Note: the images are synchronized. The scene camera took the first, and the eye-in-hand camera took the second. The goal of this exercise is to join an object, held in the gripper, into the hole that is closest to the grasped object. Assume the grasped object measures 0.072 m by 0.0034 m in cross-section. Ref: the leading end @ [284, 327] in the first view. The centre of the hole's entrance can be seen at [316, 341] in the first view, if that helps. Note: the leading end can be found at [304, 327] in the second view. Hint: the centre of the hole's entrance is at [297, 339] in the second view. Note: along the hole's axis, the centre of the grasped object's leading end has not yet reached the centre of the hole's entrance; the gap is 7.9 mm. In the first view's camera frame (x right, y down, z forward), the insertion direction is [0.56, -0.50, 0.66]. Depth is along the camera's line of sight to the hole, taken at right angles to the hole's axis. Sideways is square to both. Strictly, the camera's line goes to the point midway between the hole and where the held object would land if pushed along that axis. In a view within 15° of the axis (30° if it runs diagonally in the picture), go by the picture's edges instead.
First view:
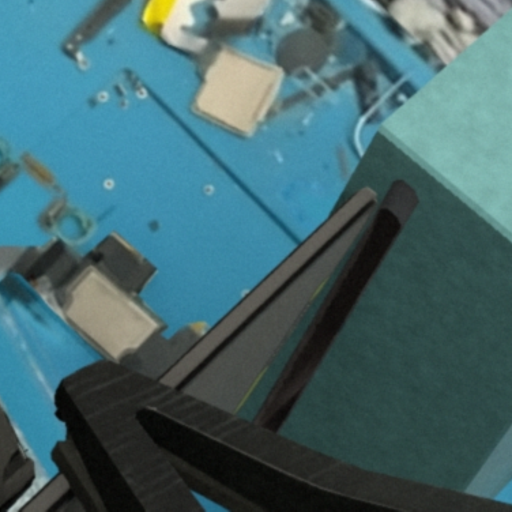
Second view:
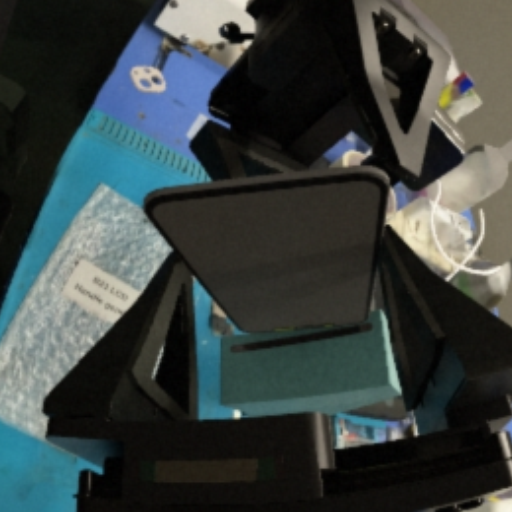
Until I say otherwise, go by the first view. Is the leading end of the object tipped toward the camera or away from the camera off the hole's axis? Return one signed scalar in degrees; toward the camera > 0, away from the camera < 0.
-15.2

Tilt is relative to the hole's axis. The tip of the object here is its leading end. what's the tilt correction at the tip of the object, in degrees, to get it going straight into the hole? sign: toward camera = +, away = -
+15.2°

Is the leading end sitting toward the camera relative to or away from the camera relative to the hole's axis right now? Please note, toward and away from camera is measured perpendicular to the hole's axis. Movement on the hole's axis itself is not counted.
Toward

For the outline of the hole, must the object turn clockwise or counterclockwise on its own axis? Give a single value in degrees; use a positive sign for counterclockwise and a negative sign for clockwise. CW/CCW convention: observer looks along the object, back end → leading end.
0.3
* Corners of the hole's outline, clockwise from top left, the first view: [382, 205], [403, 222], [257, 464], [238, 448]
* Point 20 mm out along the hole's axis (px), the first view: [246, 408]
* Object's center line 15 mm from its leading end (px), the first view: [244, 367]
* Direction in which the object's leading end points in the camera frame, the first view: [0.40, -0.38, 0.83]
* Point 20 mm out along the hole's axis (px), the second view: [284, 329]
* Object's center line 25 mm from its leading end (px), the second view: [300, 314]
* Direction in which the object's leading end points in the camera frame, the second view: [0.12, 0.52, 0.84]
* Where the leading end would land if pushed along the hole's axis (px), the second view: [309, 331]
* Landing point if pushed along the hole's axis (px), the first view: [312, 301]

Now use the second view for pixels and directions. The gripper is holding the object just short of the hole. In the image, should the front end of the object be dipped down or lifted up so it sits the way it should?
down

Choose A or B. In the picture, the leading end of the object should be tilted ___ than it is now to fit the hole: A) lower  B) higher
A
